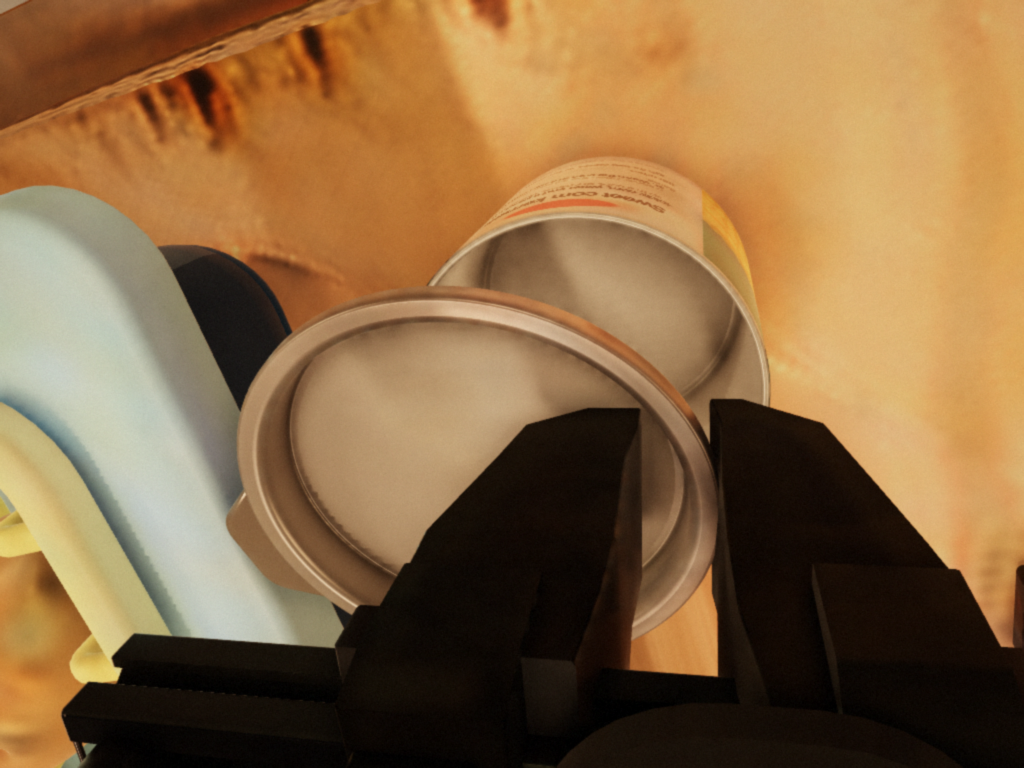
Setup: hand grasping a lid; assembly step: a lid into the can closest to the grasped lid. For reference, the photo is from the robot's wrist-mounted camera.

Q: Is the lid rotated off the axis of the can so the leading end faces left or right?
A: Left
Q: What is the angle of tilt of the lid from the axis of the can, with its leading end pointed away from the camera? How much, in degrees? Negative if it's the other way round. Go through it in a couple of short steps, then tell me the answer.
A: If it were straight, the lid would be seen about 33° from end-on
It's seen about 43° from end-on
Its back end leans 43 - 33 = 10° away from the camera, so its leading end points toward the camera
Answer: -10
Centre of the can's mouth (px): (577, 395)
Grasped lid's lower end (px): (483, 465)
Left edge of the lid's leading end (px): (291, 400)
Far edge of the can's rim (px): (520, 530)
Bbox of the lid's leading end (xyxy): [291, 289, 688, 600]
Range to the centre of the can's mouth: 13.3 cm
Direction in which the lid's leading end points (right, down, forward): [0.18, -0.57, 0.80]
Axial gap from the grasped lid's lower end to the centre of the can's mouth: 25.9 mm
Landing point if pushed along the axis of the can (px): (520, 387)
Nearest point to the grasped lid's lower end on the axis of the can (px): (551, 475)
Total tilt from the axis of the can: 11 degrees
